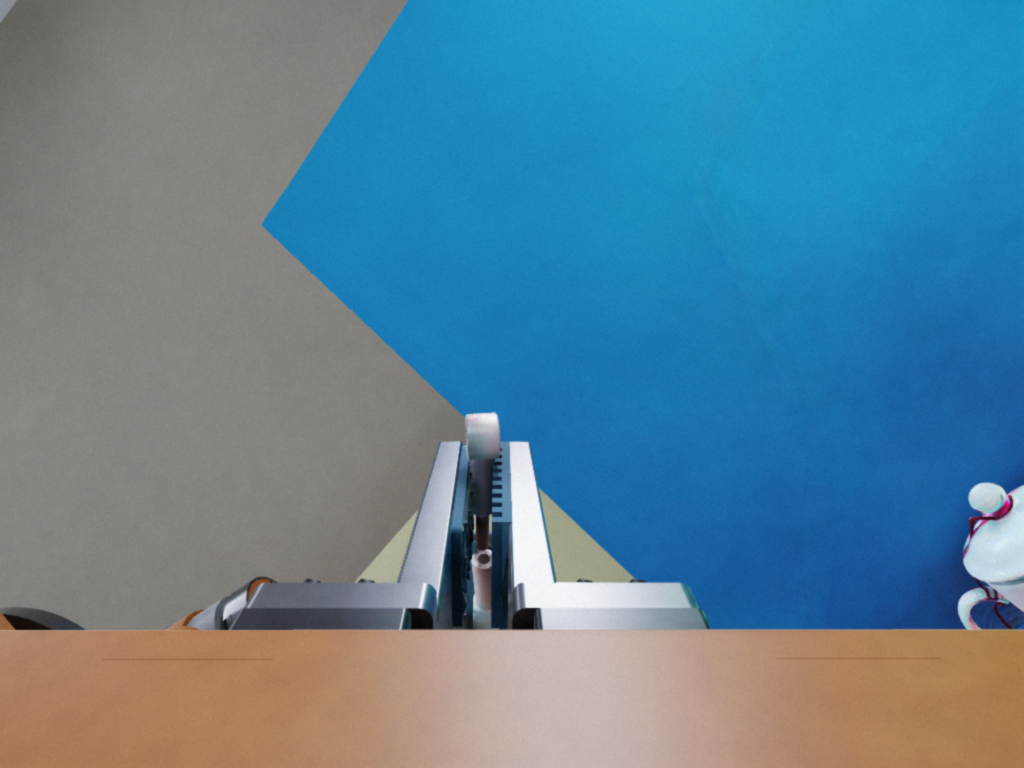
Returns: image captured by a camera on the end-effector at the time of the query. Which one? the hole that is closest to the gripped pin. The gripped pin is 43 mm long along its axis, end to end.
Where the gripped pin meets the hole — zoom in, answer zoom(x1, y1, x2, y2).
zoom(420, 480, 530, 590)
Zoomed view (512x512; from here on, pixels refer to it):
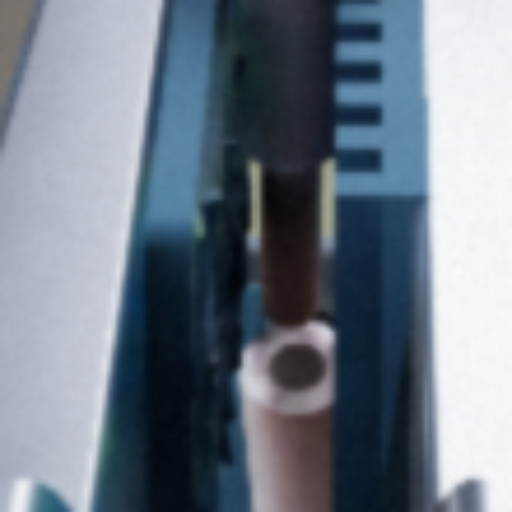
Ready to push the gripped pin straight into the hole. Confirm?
No. Shift the gripped pin 1.8 mm nearer to the camera. Then slide it straight in.
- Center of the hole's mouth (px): (297,368)
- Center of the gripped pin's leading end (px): (290,309)
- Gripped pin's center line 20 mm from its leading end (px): (290,55)
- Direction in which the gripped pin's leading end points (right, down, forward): [-0.02, 0.80, 0.60]
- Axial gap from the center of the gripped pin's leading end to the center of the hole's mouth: 2.9 mm
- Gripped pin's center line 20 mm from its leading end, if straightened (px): (292,65)
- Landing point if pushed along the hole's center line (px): (290,342)
